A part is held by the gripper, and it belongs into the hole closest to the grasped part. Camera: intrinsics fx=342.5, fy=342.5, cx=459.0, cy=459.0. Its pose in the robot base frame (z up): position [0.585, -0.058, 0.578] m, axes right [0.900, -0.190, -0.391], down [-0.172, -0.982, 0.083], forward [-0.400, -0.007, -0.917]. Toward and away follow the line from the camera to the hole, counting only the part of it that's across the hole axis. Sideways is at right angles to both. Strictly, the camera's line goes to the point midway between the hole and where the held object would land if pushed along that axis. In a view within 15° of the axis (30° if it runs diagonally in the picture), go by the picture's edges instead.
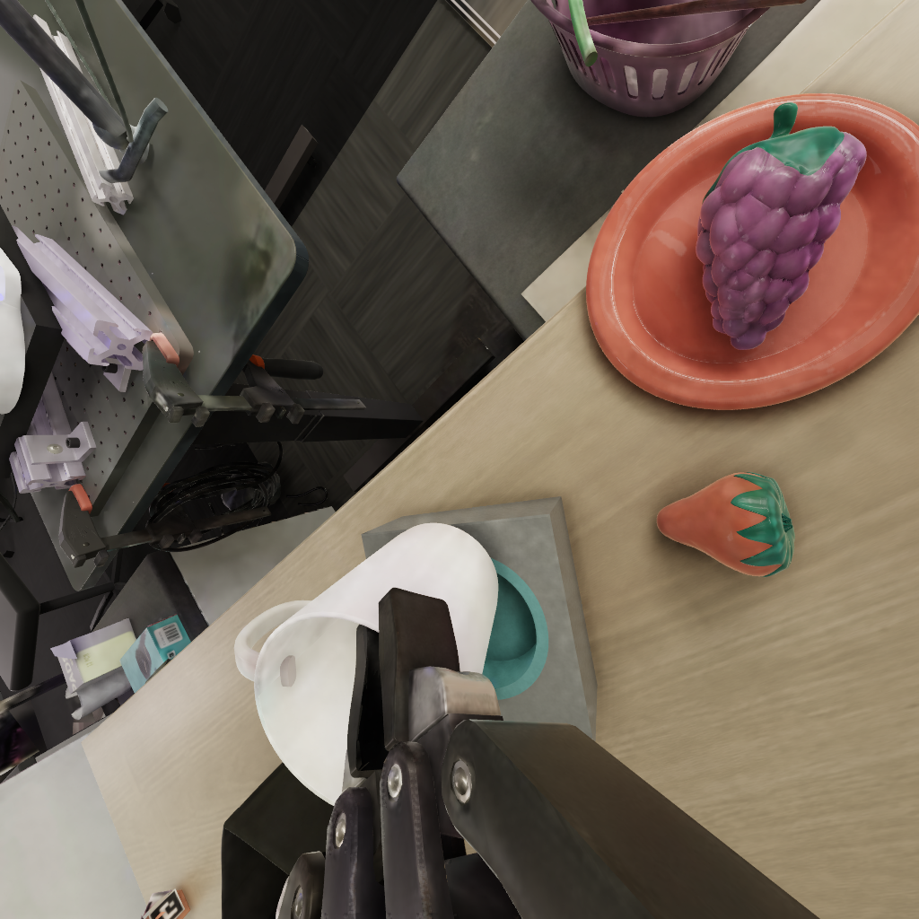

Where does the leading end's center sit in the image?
[440, 579]
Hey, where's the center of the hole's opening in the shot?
[473, 626]
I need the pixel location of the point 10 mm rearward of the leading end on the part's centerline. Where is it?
[433, 590]
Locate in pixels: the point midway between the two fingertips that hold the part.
[401, 611]
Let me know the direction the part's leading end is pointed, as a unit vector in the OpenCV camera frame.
[0.27, -0.20, 0.94]
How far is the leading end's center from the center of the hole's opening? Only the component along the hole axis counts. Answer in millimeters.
6.9 mm
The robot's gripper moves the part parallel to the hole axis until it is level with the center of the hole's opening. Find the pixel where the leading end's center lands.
[445, 574]
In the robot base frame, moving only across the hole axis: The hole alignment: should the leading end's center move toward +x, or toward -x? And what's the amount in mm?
+x, 11.0 mm
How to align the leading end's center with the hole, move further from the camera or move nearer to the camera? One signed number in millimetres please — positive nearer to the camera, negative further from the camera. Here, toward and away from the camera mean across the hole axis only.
-10.9
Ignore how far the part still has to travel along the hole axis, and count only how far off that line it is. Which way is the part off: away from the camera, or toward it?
toward
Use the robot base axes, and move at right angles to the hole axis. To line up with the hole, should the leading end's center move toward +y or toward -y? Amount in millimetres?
-y, 29.3 mm
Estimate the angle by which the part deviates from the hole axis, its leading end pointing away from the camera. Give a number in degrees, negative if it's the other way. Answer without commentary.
-1
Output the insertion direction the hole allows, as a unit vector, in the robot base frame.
[0.00, 0.00, -1.00]
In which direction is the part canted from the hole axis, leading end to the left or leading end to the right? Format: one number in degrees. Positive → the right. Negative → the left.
-10
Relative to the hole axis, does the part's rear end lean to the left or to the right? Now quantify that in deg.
Right, 10°
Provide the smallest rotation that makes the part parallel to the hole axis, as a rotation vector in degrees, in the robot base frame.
[-8, -6, 0]
